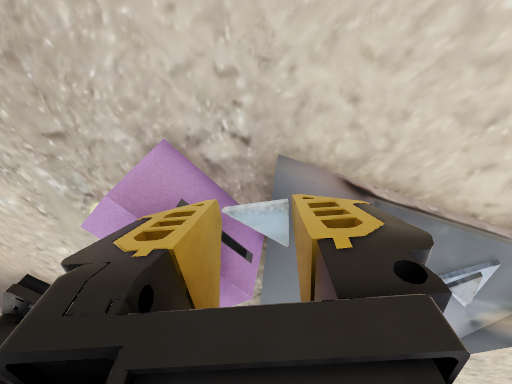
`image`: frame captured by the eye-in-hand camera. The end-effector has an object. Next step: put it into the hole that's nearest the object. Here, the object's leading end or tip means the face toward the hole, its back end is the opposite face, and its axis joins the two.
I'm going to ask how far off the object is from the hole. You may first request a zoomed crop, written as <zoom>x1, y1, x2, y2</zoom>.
<zoom>130, 170, 300, 340</zoom>
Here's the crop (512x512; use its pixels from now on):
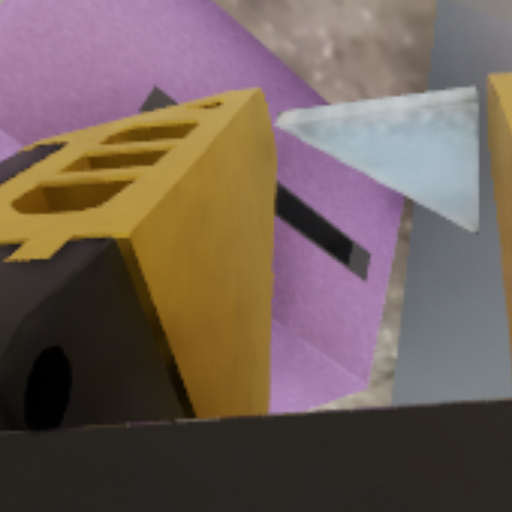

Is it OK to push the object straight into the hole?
Not yet. Tilt the object's back end 10 deg down in the image, pivoting on its leading end. Roll it 7 deg clockwise, as seen from its back end. Move the object 9 mm up in the image and 1 mm towards the camera. Then slide it straight in.

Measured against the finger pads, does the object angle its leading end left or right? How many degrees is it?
Left, 43 deg
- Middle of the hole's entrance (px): (265, 189)
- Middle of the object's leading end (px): (382, 177)
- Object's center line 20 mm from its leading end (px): (459, 107)
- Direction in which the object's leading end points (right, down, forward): [-0.61, 0.63, 0.48]
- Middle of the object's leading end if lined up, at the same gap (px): (353, 133)
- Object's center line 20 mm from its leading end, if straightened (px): (471, 127)
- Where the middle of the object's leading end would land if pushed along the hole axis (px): (291, 228)
